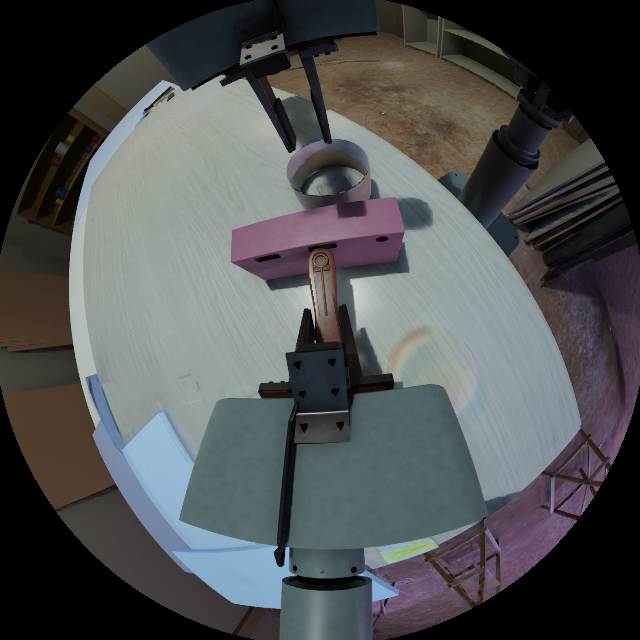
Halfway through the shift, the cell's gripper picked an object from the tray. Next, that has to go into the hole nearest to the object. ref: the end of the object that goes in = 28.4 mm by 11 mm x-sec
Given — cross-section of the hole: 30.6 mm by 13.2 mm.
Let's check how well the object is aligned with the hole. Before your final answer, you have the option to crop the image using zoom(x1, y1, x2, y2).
zoom(260, 210, 400, 350)
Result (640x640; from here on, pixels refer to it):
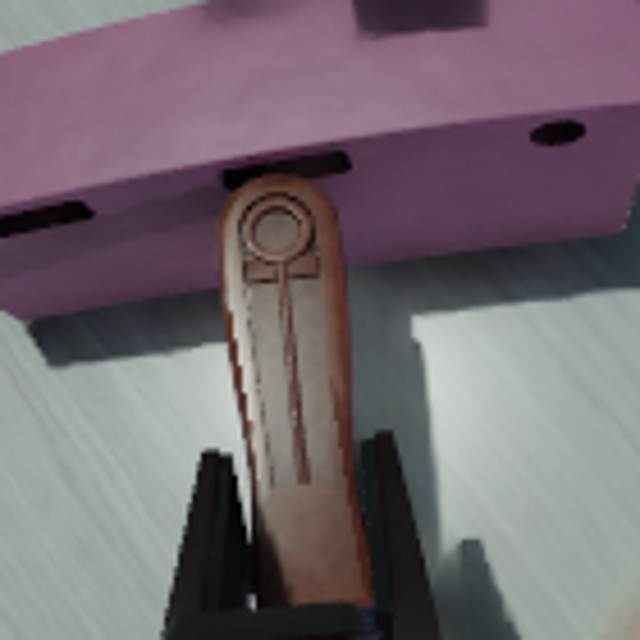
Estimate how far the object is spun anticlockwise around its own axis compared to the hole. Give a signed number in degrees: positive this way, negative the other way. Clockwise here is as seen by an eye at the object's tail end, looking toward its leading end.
-7
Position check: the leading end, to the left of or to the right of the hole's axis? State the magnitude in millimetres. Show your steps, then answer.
Leading end at (272, 179), hole at (283, 171)
Gap along the axis ≈ 0.2 mm
Pushed straight in, it lands at (272, 179)
Its miss has a component of 11.6 px to the left
Scale that way ≈ 4.37 px/mm
Offset = 11.6 / 4.37 = 2.7 mm
Answer: Left, 2.7 mm
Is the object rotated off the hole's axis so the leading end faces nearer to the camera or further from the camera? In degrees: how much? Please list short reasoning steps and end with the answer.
If it were straight, the object would be seen about 66° from end-on
It's seen about 66° from end-on
Its tail end leans 66 - 66 = 0°
Answer: 0°
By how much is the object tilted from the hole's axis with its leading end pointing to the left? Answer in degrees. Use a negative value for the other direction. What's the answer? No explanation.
0
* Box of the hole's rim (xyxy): [214, 151, 352, 190]
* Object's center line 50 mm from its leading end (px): (294, 388)
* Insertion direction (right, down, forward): [-0.09, -0.99, 0.10]
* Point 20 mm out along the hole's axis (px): (291, 253)
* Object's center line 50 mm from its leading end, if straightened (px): (292, 389)
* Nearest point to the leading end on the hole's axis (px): (283, 172)
